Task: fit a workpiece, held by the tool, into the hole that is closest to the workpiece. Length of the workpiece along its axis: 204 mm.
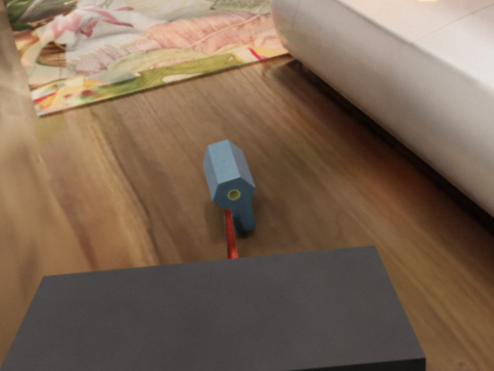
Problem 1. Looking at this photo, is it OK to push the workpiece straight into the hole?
No. Tilt the workpiece's tail end 8° right, pivoting on its leading end. Move the workpiece 0.50 cm right. Then slide it straight in.
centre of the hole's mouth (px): (234, 194)
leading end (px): (227, 210)
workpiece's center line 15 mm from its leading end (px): (229, 232)
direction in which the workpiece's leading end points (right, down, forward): [-0.08, -0.61, 0.79]
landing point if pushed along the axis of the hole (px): (223, 197)
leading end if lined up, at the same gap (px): (238, 207)
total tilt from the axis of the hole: 8°
